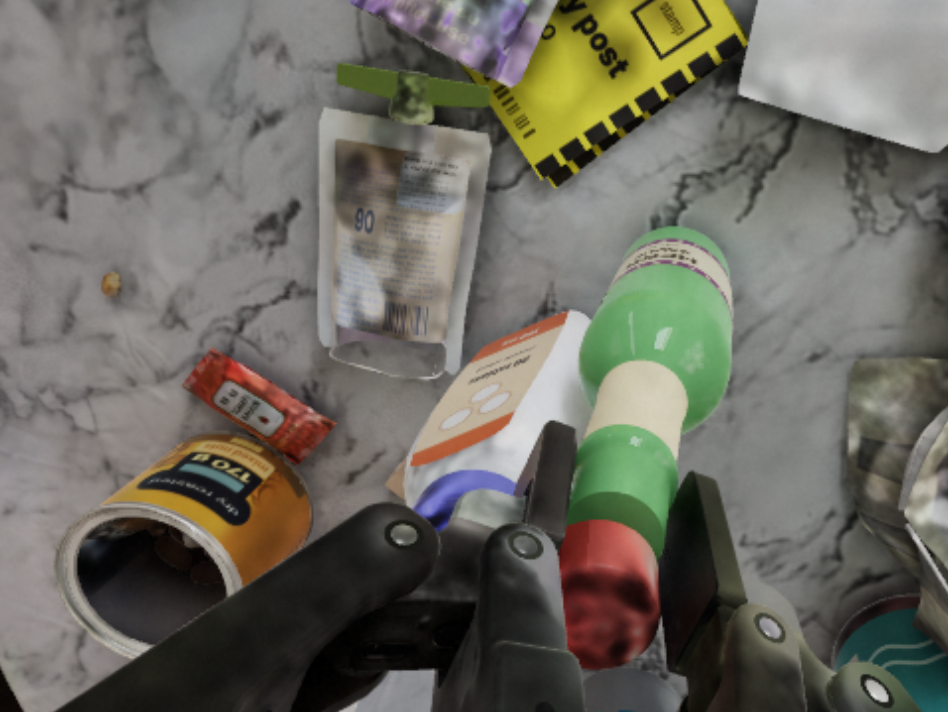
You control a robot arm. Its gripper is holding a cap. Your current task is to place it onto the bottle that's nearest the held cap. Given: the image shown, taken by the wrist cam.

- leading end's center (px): (598, 570)
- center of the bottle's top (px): (612, 536)
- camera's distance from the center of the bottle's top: 15.0 cm
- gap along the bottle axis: 1 mm
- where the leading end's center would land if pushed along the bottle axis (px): (598, 566)
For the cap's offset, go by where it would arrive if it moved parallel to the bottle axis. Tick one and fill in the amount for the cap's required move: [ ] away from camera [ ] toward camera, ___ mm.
Toward camera, 8 mm
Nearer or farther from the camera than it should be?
farther
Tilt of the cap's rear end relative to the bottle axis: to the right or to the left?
right
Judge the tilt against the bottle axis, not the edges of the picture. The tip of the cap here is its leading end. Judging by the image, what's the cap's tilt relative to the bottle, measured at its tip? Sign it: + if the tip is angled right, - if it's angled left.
-4°
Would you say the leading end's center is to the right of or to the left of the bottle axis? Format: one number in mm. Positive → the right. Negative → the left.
-2
